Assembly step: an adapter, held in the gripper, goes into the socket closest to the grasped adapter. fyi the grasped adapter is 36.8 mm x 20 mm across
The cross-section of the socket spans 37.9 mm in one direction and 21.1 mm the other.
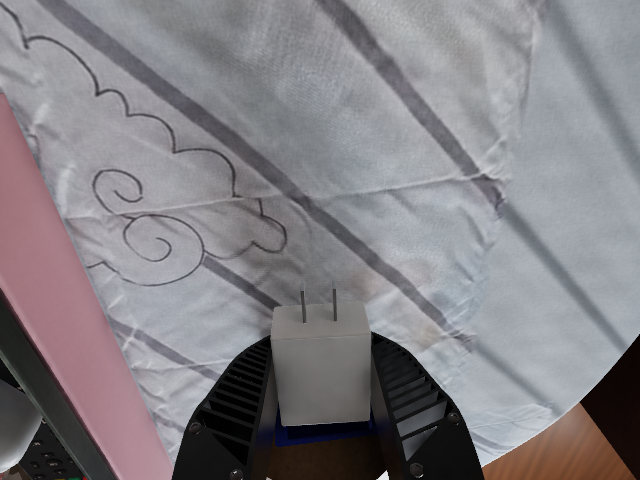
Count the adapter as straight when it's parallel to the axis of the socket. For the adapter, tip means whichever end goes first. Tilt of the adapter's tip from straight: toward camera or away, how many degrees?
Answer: Toward, 20°

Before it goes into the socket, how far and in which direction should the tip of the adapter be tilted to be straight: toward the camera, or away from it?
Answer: 20° away from the camera

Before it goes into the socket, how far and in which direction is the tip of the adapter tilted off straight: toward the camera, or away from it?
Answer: 20° toward the camera

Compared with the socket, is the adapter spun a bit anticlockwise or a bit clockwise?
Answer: clockwise
